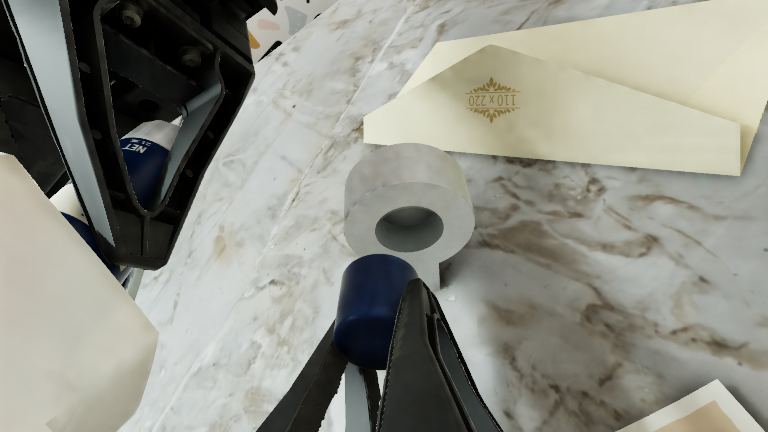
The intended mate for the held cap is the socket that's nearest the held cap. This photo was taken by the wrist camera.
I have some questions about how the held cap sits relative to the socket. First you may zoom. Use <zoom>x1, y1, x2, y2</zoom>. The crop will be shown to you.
<zoom>250, 120, 510, 380</zoom>
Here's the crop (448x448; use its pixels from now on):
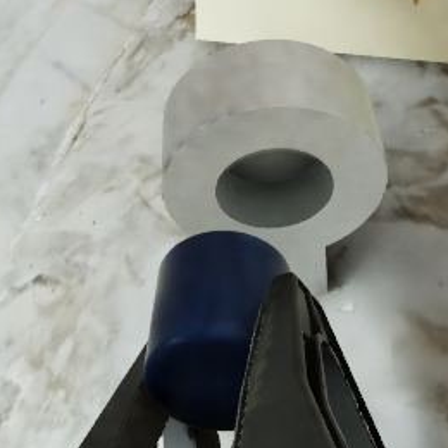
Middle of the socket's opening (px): (274, 190)
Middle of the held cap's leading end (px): (224, 281)
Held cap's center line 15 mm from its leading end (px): (221, 340)
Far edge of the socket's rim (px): (276, 228)
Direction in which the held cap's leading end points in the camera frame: [0.03, -0.57, 0.82]
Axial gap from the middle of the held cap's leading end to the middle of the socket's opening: 31 mm
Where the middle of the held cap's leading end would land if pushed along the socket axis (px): (219, 166)
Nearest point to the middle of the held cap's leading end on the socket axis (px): (287, 303)

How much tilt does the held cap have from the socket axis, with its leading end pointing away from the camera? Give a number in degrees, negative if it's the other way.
11

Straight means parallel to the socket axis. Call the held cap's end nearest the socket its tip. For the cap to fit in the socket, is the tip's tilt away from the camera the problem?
Yes

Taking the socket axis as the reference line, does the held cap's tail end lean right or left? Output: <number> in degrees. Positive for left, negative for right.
3

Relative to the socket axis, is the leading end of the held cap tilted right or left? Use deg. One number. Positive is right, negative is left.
3

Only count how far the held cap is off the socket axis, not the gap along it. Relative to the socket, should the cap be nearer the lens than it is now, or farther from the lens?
Farther

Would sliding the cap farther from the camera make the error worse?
No

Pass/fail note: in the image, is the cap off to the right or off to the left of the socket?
Off to the left

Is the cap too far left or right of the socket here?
left
